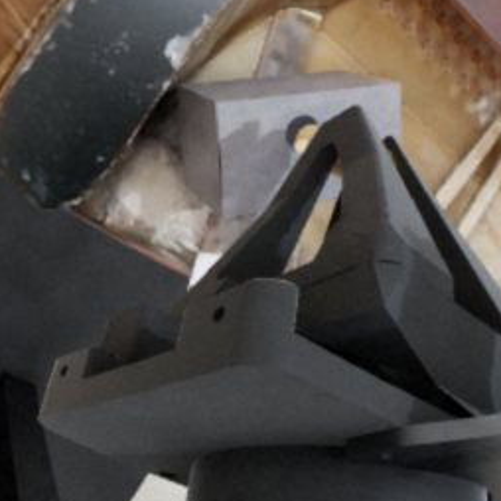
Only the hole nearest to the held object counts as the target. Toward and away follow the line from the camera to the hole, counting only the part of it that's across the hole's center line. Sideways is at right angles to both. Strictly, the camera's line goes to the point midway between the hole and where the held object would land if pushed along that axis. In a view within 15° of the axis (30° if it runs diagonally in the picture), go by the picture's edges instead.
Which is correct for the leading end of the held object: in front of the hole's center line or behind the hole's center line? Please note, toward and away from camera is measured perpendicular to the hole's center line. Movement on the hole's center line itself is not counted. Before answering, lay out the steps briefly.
Leading end at (310, 141), hole at (303, 133)
Gap along the axis ≈ 13.7 mm
Pushed straight in, it lands at (291, 133)
Its miss has a component of 11.2 px toward the viewer
Scale that way ≈ 2.65 px/mm
Offset = 11.2 / 2.65 = 4.2 mm
So: in front

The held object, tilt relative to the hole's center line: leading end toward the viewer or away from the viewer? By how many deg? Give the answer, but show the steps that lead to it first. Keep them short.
Leading end at (310, 141)
10 mm back along its center line: (325, 148)
If it were straight, that would be at (325, 148)
The difference has a component of 0.3 px away from the viewer
At about 2.87 px/mm, that's 0.3 / 2.87 = 0.1 mm
Its back end leans asin(0.1 / 10) = 1° that way, so its leading end points toward the viewer
So: toward, 1 deg
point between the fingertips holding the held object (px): (359, 132)
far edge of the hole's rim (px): (318, 140)
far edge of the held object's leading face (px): (324, 147)
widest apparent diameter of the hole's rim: 38 px
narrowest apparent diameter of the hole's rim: 34 px
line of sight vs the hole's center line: 29 deg
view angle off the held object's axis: 30 deg
